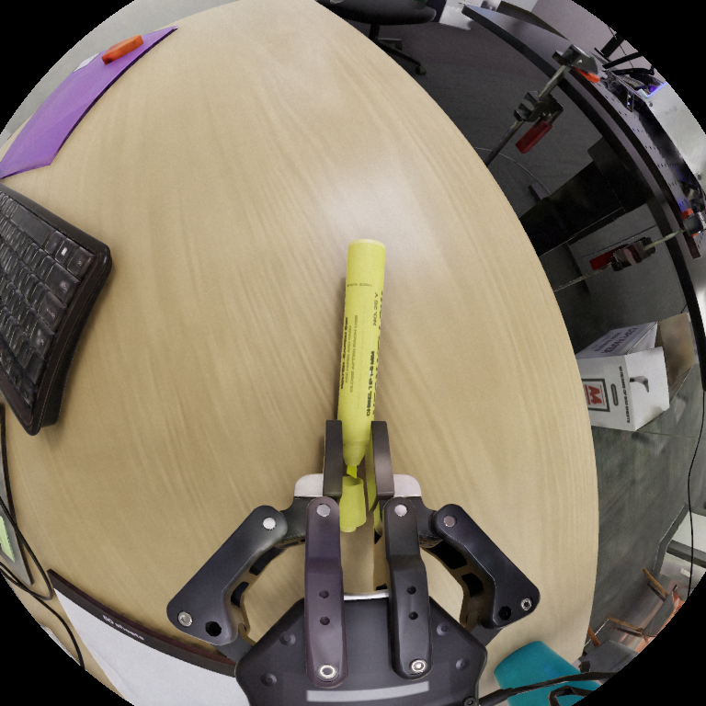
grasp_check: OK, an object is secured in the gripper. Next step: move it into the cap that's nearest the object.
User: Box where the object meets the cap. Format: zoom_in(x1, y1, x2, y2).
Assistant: zoom_in(300, 410, 400, 510)
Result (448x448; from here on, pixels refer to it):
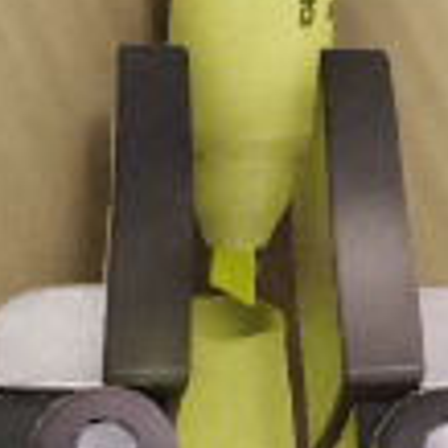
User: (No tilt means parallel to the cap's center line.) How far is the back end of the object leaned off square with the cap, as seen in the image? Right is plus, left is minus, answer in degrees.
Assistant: 3°
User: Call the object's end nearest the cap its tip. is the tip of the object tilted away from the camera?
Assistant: yes
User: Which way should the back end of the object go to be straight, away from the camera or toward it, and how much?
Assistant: Away from the camera, 6 degrees.
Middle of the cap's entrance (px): (217, 318)
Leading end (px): (239, 301)
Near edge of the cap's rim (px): (216, 339)
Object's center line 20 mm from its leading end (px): (252, 133)
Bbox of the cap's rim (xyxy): [158, 298, 276, 339]
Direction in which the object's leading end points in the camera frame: [-0.07, 1.00, 0.02]
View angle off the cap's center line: 69°
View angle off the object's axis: 64°
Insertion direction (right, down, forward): [-0.01, 1.00, -0.08]
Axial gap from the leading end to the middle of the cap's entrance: 2.2 mm
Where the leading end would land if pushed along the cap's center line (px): (239, 319)
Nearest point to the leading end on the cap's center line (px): (217, 300)
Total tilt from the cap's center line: 7°
